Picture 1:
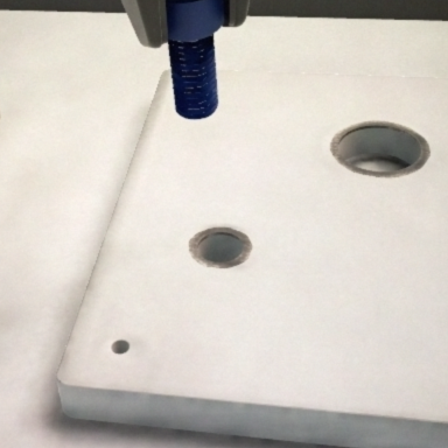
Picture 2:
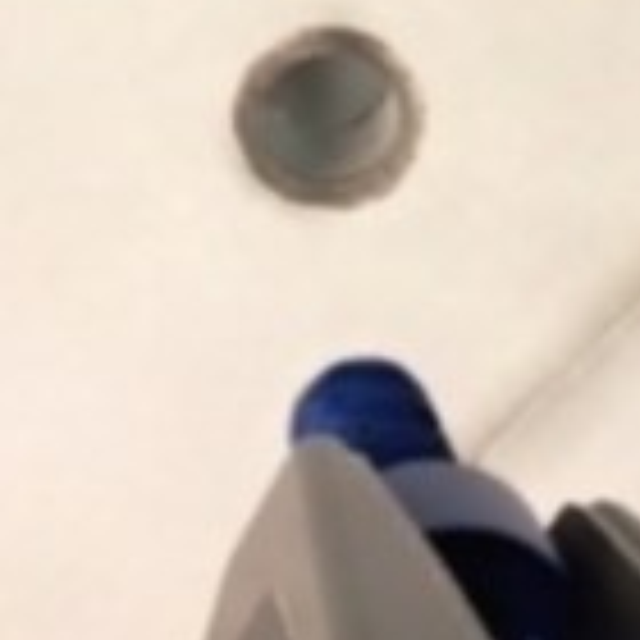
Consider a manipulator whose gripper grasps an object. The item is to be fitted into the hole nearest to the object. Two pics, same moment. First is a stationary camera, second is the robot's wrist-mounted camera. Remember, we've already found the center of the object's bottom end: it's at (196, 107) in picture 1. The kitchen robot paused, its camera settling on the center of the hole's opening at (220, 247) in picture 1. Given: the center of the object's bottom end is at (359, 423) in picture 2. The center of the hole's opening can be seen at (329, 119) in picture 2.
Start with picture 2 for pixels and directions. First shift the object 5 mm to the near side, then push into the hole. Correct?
No. Tilt the object's tail end 7° left and 7° to the far side, pivoting on its leading end. Then make that move, and push it straight in.
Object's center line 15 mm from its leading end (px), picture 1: (191, 42)
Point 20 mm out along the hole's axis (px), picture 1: (216, 167)
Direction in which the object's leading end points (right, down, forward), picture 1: [0.09, 0.69, 0.72]
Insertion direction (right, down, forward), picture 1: [0.07, 0.80, 0.60]
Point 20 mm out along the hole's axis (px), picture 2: (340, 253)
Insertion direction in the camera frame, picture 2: [-0.07, -0.25, 0.97]
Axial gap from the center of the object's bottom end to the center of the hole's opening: 32 mm
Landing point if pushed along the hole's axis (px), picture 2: (338, 182)
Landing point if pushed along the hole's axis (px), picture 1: (205, 236)

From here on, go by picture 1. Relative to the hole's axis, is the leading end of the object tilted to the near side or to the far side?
Far side

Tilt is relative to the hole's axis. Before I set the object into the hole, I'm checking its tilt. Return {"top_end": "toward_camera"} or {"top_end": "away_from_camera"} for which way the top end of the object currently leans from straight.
{"top_end": "toward_camera"}
